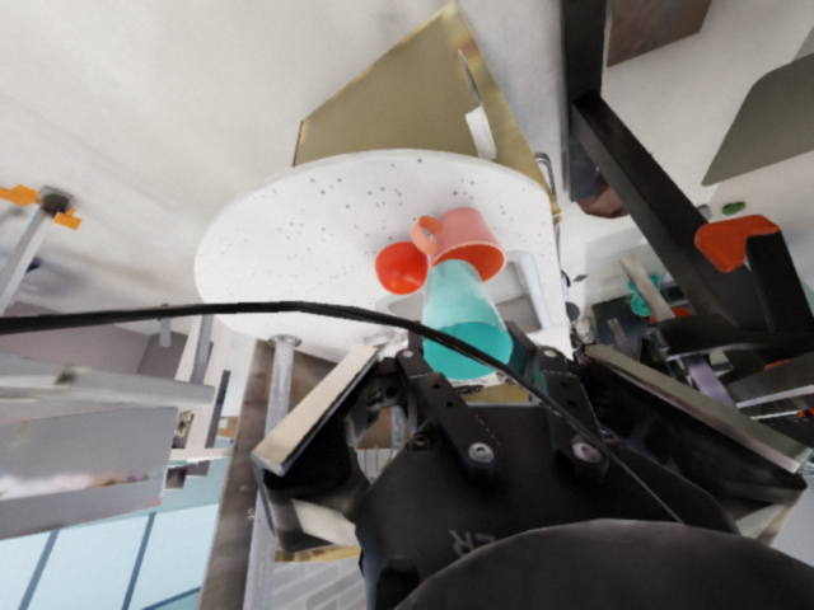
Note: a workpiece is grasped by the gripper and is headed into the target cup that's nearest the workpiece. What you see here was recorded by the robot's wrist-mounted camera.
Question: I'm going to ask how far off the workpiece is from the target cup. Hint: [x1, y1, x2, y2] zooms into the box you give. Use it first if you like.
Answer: [310, 170, 540, 400]
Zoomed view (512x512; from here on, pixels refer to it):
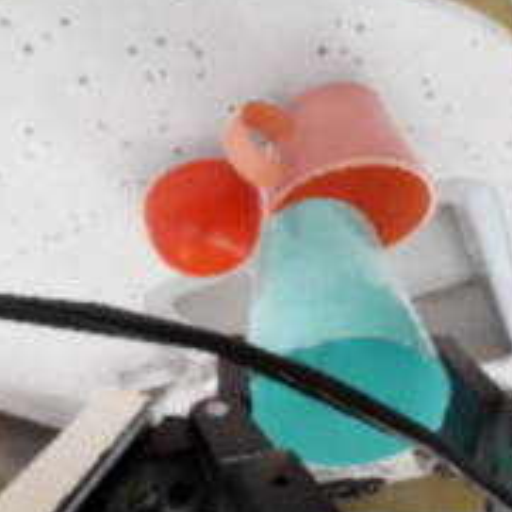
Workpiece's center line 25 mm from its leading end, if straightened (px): (328, 316)
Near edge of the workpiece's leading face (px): (303, 198)
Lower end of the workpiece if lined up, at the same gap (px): (357, 255)
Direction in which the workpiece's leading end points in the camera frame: [0.02, -0.65, 0.76]
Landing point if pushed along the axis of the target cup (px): (308, 209)
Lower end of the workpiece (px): (315, 246)
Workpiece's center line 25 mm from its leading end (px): (324, 298)
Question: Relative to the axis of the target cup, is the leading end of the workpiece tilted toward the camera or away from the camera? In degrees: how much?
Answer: 21 degrees away
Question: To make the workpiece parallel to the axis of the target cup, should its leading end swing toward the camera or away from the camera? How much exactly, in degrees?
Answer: 21 degrees toward
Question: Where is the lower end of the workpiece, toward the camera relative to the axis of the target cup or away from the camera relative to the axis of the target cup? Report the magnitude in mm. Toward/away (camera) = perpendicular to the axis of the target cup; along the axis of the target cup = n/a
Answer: 10.7 mm toward
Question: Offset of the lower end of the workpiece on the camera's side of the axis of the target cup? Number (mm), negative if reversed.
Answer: 10.7
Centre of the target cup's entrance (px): (349, 219)
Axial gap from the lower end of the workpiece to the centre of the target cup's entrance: 14.7 mm
